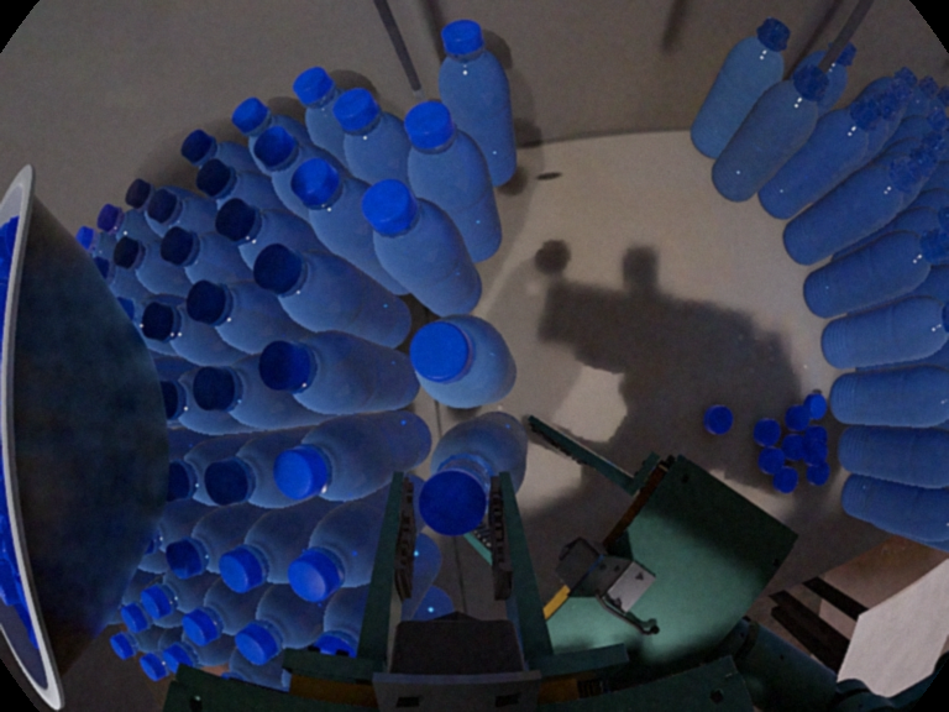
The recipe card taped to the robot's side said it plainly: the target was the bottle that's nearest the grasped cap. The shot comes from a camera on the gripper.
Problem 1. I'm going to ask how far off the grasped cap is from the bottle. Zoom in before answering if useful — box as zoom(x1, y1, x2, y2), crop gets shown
zoom(390, 430, 520, 560)
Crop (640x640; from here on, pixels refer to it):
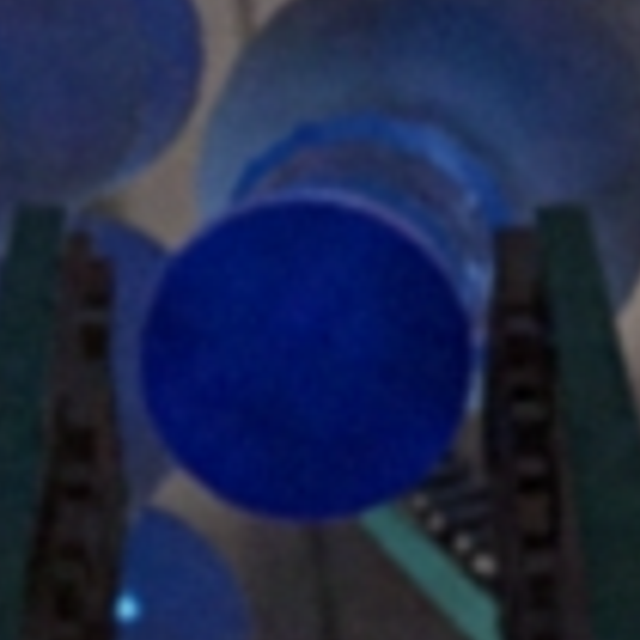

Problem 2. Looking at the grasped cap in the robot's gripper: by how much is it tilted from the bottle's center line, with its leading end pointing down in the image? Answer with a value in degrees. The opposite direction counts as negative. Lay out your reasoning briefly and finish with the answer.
Leading end at (306, 346)
10 mm back along its center line: (306, 359)
If it were straight, that would be at (283, 376)
The difference has a component of 16.7 px up in the image
At about 11.08 px/mm, that's 16.7 / 11.08 = 1.5 mm
Its tail end leans asin(1.5 / 10) = 9° that way, so its leading end points down in the image
Answer: 9

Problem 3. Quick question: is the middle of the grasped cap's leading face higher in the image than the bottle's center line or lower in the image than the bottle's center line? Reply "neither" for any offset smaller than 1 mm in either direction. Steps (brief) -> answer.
Leading end at (306, 346), bottle at (340, 300)
Gap along the axis ≈ 6.3 mm
Pushed straight on, it lands at (320, 328)
Its miss has a component of 29.0 px down in the image
Scale that way ≈ 10.23 px/mm
Offset = 29.0 / 10.23 = 2.8 mm
Answer: Lower

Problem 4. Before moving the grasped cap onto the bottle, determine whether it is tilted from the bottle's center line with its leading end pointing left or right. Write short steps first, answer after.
Leading end at (306, 346)
10 mm back along its center line: (306, 359)
If it were straight, that would be at (283, 376)
The difference has a component of 22.9 px right
At about 11.58 px/mm, that's 22.9 / 11.58 = 2.0 mm
Its tail end leans asin(2.0 / 10) = 12° that way, so its leading end points left
Answer: Left

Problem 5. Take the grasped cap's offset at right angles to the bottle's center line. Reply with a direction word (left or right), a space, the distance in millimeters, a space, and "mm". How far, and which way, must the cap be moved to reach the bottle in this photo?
right 1.9 mm

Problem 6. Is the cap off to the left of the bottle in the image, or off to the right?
It's off to the left.

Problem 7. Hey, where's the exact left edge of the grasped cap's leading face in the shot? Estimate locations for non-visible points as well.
(144, 339)

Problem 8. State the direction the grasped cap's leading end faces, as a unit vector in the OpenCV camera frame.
[-0.06, 0.25, 0.97]
